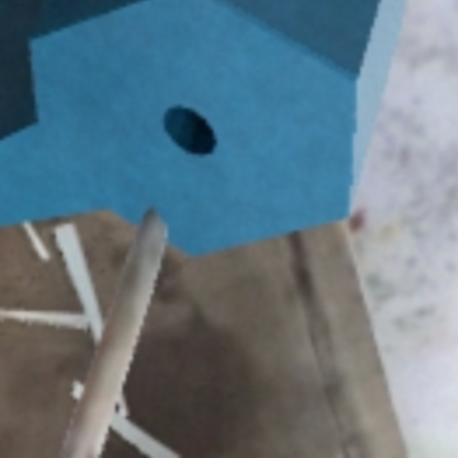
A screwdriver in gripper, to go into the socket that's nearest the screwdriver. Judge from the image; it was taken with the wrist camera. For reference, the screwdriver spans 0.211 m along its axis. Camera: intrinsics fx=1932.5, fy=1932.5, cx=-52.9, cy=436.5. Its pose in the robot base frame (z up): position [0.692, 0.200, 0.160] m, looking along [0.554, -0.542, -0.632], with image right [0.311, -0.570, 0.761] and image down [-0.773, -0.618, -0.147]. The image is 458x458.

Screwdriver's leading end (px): [158, 218]
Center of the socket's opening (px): [189, 131]
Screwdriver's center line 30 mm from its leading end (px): [97, 403]
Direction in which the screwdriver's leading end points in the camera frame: [0.27, -0.68, 0.68]
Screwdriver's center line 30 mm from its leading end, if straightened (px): [82, 432]
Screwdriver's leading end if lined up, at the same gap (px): [158, 219]
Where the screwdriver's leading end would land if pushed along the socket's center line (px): [189, 129]

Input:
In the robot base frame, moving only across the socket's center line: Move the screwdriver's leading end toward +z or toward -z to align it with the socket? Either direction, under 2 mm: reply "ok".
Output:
ok

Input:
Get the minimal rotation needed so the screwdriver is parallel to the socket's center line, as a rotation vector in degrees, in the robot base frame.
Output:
[0, -7, 6]

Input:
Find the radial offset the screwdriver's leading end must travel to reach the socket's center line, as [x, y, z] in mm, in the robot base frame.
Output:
[0.0, -0.3, -0.1]

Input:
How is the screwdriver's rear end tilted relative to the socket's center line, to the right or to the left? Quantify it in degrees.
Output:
Right, 1°

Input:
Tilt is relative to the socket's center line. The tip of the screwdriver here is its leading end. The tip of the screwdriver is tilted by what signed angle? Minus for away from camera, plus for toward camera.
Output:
-9°

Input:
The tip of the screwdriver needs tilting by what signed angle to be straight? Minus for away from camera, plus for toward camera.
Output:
+9°

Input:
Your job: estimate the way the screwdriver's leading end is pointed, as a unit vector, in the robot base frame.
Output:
[0.99, -0.10, -0.12]

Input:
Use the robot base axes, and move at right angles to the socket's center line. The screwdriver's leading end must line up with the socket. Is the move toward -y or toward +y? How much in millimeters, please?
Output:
-y, 0.3 mm
